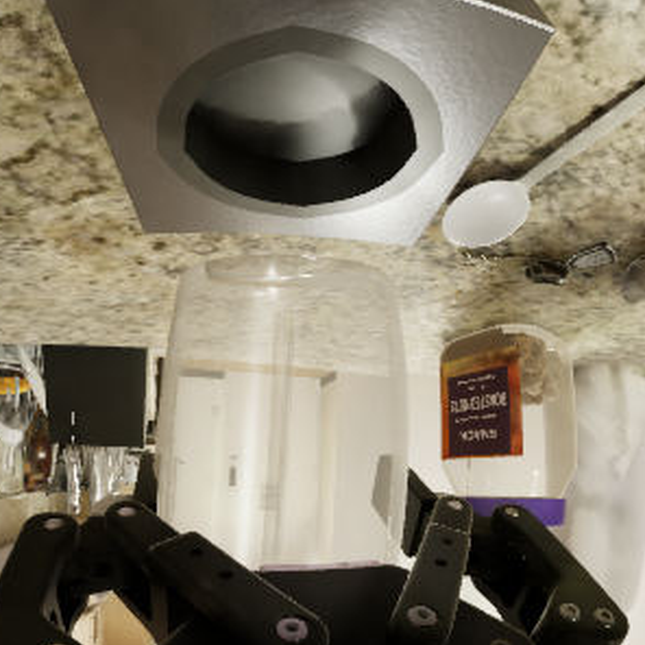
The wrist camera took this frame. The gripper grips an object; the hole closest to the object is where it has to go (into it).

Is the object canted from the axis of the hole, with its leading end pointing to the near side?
Yes

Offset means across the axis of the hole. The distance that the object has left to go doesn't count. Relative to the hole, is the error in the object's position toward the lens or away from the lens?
Away from the lens

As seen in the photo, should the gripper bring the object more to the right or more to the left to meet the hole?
It should bring it more to the right.

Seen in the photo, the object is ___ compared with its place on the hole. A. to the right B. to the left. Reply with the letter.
B

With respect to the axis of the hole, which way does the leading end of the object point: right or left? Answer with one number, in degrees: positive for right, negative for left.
2

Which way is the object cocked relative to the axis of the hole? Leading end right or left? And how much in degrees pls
2 degrees right

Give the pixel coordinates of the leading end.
(287, 267)

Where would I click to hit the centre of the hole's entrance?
(301, 143)

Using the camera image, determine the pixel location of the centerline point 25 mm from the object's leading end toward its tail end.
(286, 345)

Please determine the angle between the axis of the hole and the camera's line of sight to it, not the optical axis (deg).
47

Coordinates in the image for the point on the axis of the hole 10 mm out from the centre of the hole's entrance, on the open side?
(303, 164)

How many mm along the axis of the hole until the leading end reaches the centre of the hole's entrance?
42 mm

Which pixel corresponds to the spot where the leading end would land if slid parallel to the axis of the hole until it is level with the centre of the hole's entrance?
(283, 166)

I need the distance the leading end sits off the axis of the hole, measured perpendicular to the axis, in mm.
14
